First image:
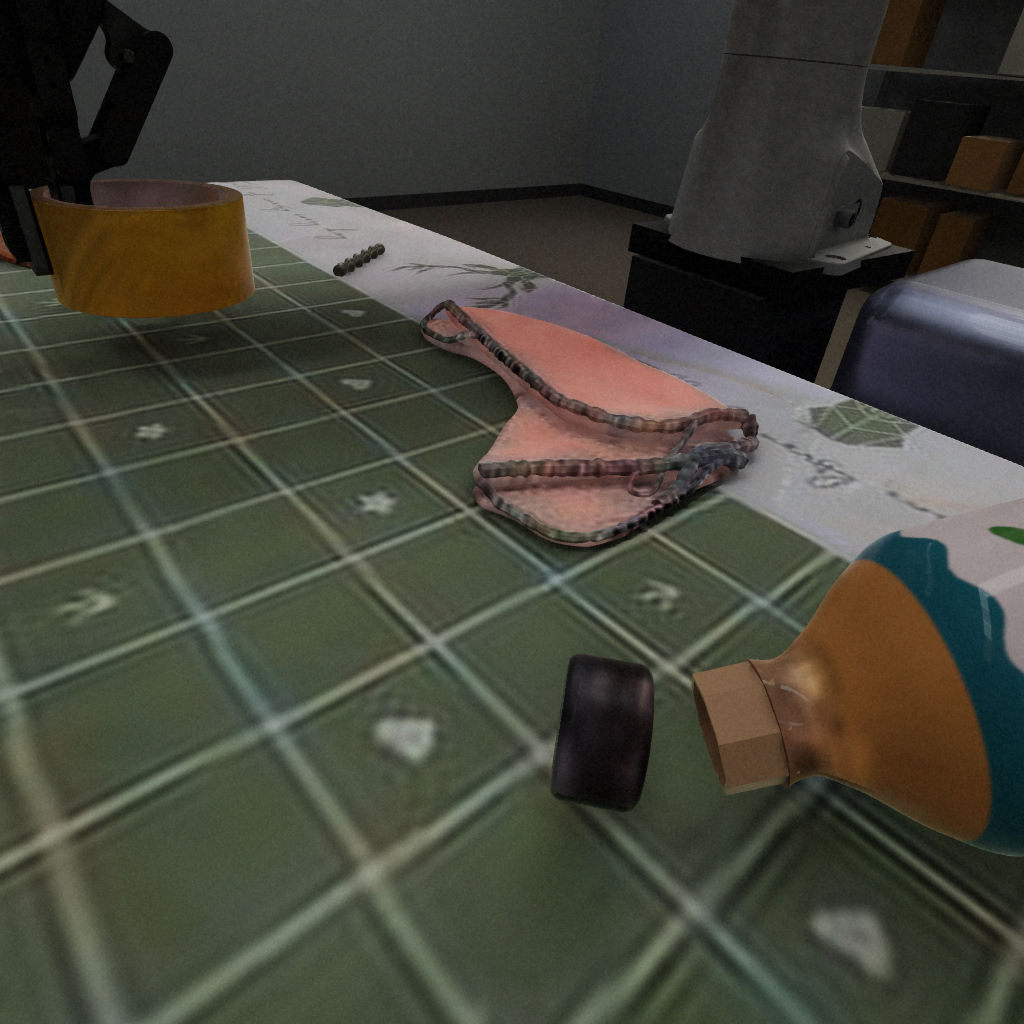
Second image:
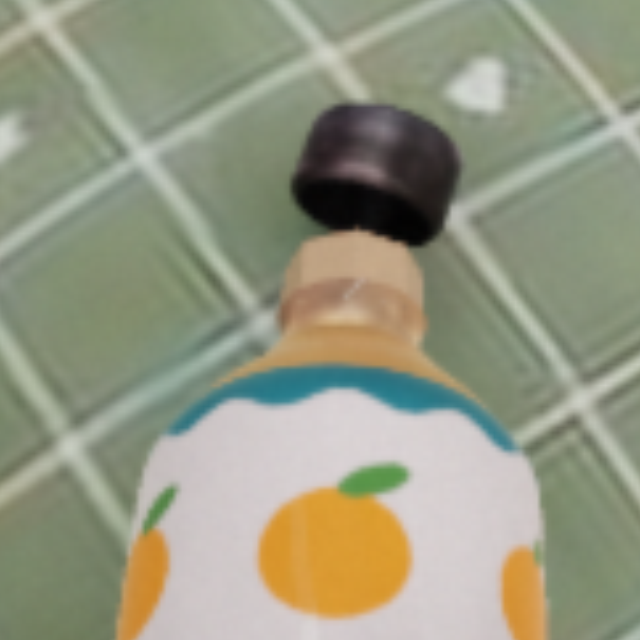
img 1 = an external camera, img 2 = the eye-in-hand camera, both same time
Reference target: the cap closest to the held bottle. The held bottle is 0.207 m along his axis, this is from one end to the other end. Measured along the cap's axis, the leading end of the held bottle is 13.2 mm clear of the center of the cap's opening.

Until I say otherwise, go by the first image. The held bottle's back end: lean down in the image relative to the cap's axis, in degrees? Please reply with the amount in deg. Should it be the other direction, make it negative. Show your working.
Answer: Leading end at (708, 733)
50 mm back along its center line: (955, 681)
If it were straight, that would be at (961, 780)
The difference has a component of 96.3 px up in the image
At about 5.16 px/mm, that's 96.3 / 5.16 = 18.7 mm
Its back end leans asin(18.7 / 50) = 22° that way, so its leading end points down in the image
=> -22
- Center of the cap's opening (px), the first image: (641, 737)
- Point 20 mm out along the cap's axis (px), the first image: (739, 755)
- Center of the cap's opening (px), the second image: (364, 214)
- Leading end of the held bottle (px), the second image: (354, 273)
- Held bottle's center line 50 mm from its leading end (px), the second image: (338, 516)
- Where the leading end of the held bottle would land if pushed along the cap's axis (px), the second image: (375, 212)
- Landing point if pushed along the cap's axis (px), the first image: (644, 722)
